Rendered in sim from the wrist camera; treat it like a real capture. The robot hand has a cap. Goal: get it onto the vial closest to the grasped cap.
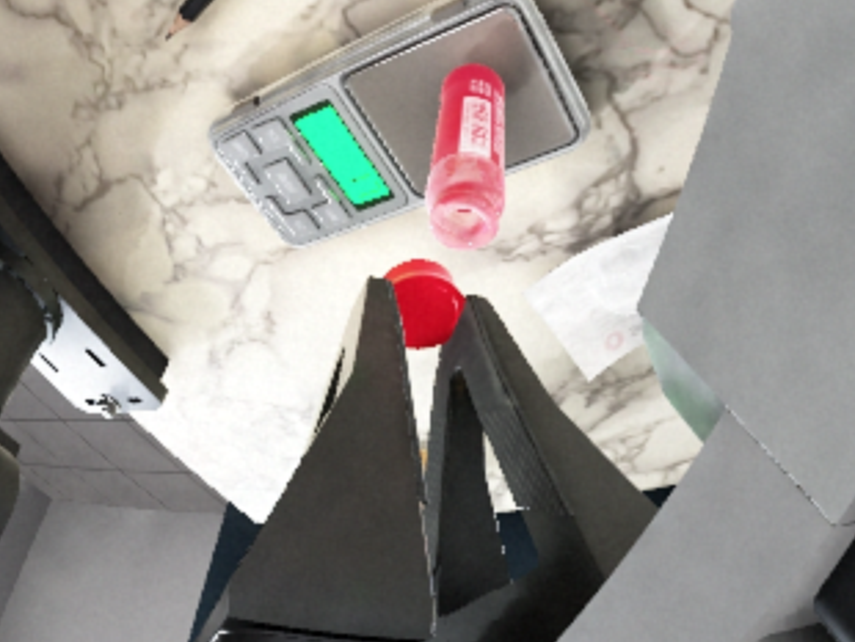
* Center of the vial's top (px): (463, 226)
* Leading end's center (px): (416, 290)
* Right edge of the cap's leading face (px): (454, 290)
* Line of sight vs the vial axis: 42 degrees
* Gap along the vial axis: 16 mm
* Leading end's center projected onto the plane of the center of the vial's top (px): (424, 239)

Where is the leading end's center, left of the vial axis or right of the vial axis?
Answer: Left

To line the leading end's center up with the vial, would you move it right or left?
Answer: Right

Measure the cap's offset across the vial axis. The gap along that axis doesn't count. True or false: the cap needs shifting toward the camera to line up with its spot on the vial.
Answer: True

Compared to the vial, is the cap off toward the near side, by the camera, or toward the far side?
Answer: Toward the far side, 5 mm.

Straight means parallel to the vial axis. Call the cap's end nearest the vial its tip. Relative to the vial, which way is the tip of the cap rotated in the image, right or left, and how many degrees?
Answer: Left, 10 degrees

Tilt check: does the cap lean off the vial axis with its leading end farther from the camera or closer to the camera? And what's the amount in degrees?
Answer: Farther, 14 degrees

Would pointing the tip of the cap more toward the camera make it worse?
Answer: No
